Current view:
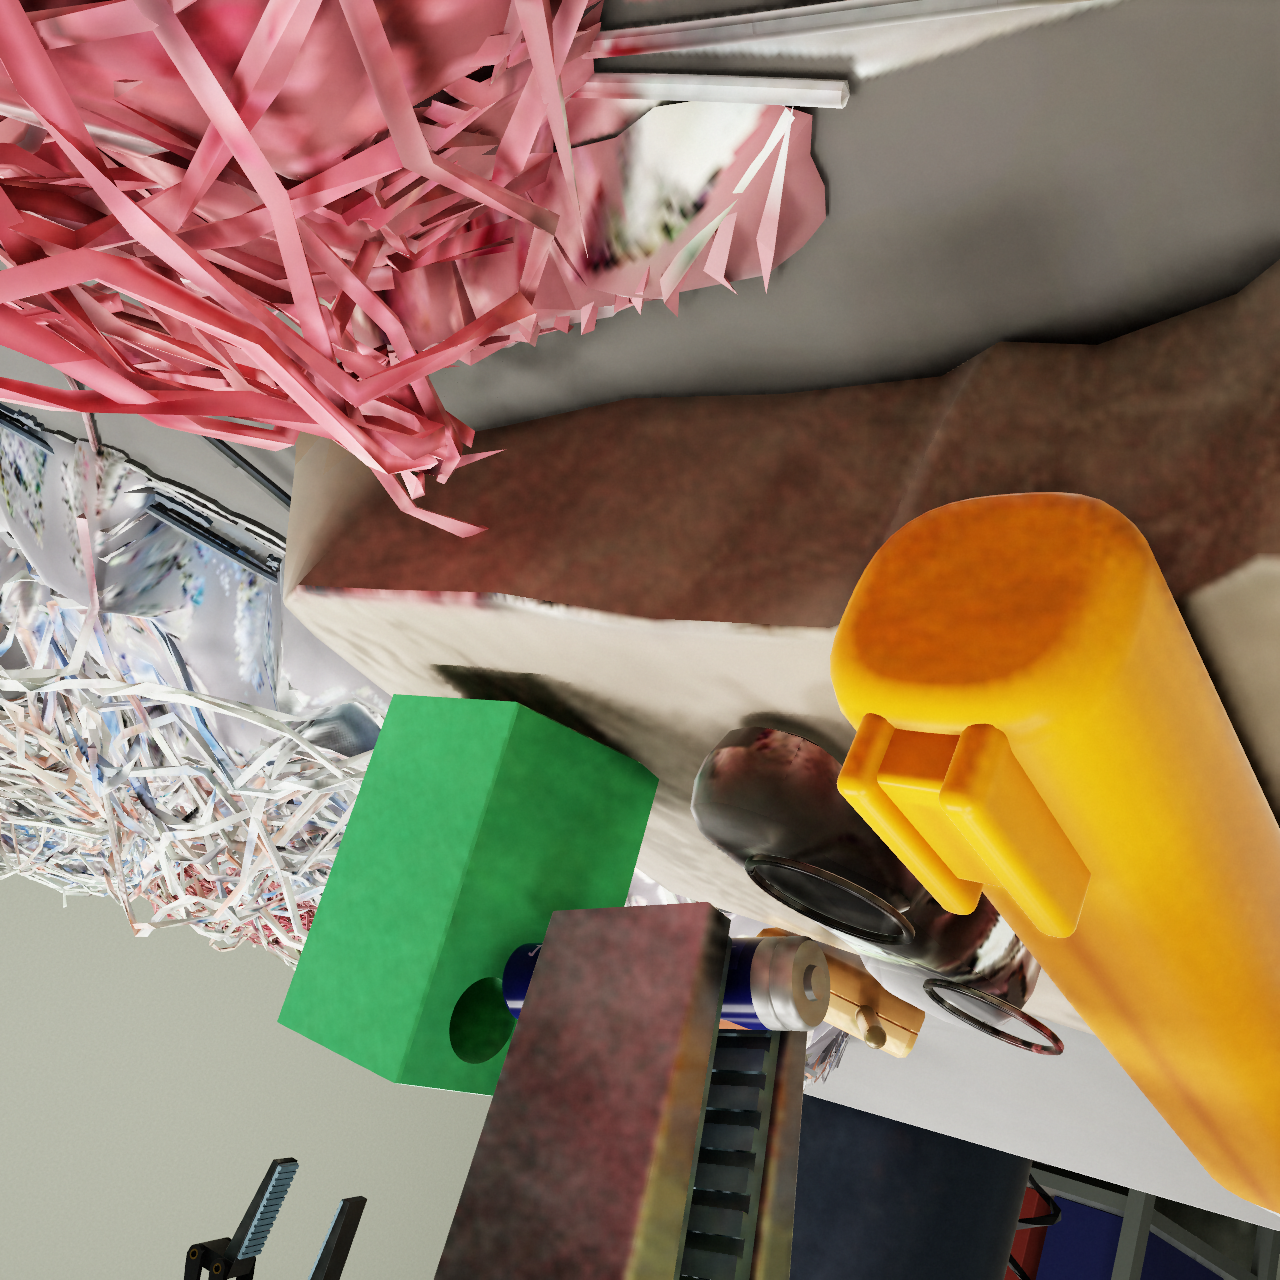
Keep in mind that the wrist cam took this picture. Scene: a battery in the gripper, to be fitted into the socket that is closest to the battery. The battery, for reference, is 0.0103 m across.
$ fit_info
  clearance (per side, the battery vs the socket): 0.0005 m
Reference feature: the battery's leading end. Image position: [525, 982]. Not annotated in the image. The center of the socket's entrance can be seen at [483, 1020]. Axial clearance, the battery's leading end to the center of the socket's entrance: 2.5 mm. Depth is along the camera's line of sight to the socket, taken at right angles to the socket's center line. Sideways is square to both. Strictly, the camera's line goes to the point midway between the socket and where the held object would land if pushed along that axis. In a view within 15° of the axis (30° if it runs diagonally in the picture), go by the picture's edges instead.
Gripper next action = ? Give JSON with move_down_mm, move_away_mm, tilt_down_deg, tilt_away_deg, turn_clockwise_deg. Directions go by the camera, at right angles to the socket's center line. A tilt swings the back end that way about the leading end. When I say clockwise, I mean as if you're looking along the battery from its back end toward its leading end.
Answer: {"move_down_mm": 6.4, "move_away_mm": -2.5, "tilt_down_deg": 13, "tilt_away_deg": -2, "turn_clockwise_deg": 0}

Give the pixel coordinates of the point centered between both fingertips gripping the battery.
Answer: [677, 976]

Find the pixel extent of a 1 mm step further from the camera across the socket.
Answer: 5.5

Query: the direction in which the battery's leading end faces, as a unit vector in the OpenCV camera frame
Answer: [-0.80, 0.18, 0.56]

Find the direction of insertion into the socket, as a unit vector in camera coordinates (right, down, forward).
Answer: [-0.72, 0.00, 0.69]

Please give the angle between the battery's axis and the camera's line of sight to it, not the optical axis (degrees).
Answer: 48°

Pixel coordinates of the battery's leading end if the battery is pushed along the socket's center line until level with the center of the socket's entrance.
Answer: [513, 978]
